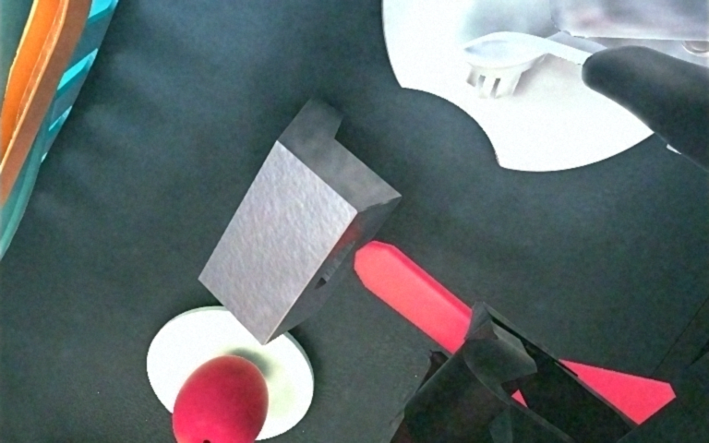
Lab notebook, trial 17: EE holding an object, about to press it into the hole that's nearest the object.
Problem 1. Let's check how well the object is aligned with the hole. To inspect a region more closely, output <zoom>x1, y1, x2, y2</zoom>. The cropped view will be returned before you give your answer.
<zoom>250, 193, 500, 443</zoom>
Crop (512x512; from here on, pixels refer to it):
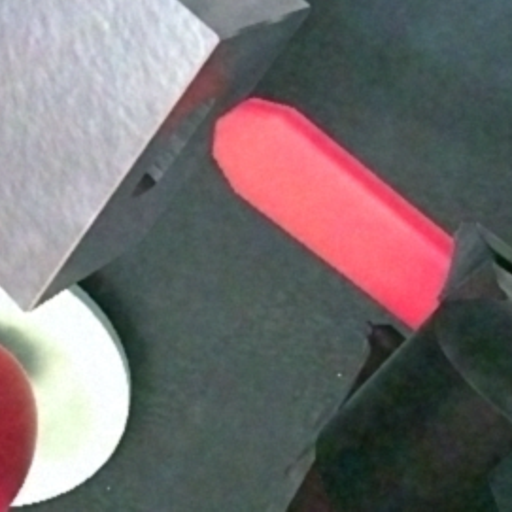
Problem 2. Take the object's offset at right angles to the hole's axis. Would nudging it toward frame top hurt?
Yes
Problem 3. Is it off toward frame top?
Yes
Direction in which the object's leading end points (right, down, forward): [-0.73, -0.62, 0.30]
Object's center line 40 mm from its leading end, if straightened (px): [402, 275]
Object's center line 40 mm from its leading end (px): [406, 271]
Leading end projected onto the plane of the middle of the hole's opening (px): [215, 106]
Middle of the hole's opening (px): [172, 149]
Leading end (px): [226, 116]
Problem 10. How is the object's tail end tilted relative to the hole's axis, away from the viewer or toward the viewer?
Toward
